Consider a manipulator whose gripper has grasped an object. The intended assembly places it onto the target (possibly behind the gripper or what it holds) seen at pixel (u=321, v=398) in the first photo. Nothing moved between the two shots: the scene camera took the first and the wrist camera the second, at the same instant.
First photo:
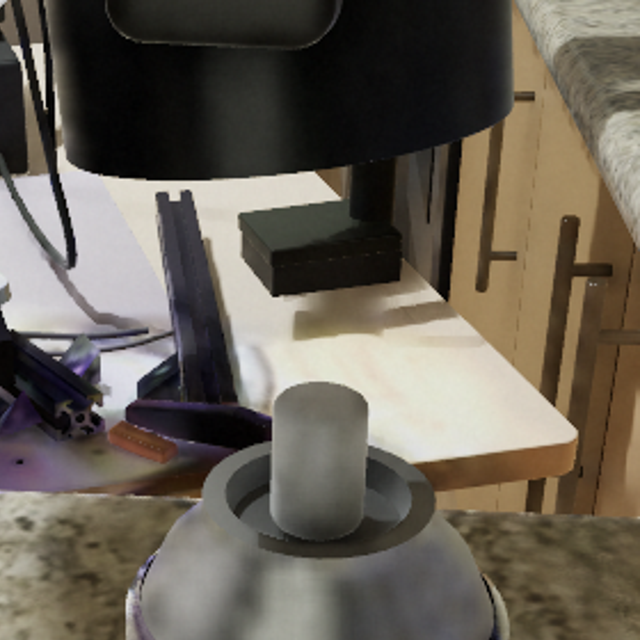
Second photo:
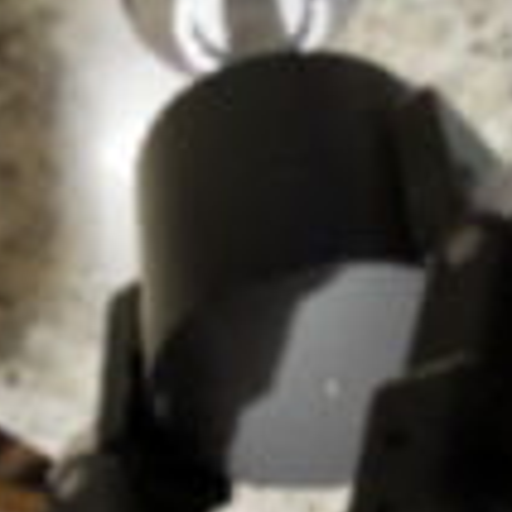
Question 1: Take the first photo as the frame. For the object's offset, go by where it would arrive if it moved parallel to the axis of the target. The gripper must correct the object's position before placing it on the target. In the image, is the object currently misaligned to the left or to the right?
To the left

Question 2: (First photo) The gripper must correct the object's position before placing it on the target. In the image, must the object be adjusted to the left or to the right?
To the right

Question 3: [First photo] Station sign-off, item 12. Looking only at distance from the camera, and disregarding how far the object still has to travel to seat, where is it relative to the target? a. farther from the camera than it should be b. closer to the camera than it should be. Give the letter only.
a

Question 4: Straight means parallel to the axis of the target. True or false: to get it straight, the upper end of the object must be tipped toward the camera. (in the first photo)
True

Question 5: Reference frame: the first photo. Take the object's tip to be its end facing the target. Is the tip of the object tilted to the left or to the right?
The tip is tilted to the right.
